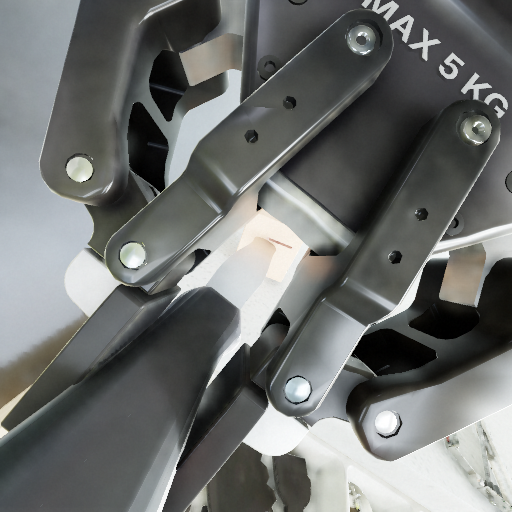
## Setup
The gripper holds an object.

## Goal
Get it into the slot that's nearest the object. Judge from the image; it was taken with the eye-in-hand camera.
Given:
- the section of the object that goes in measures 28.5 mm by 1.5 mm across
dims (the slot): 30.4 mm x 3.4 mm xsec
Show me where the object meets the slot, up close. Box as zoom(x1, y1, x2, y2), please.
zoom(240, 210, 340, 310)
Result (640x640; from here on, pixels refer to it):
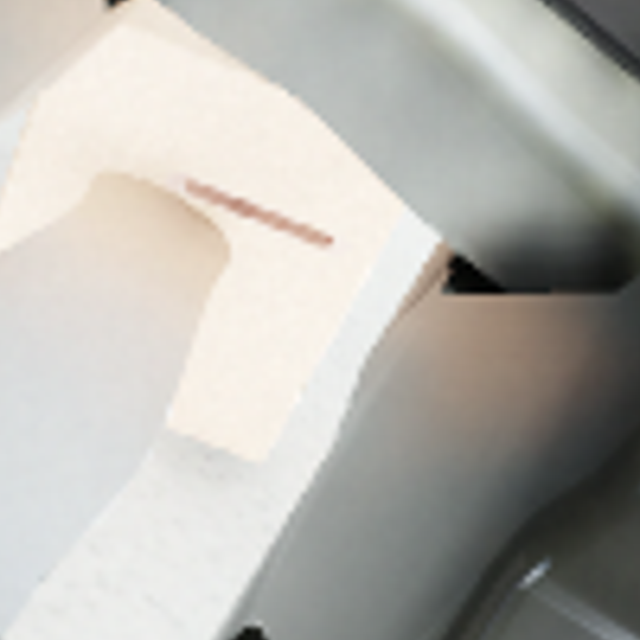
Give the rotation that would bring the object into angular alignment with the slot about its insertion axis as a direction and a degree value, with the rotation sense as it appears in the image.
anticlockwise 8 deg
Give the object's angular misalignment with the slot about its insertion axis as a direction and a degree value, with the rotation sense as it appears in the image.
clockwise 8 deg
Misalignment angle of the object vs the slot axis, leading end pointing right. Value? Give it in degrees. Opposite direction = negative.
3
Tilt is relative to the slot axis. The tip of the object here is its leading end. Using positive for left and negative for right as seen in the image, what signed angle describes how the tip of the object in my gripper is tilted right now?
-3°
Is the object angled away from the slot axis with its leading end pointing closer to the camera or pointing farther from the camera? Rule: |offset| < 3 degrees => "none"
farther
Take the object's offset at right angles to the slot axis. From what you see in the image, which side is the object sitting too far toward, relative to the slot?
The left
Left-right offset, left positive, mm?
16 mm
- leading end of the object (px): (177, 198)
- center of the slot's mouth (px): (258, 213)
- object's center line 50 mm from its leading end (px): (135, 260)
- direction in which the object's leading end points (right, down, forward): [0.19, -0.26, 0.95]
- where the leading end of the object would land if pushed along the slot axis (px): (178, 196)
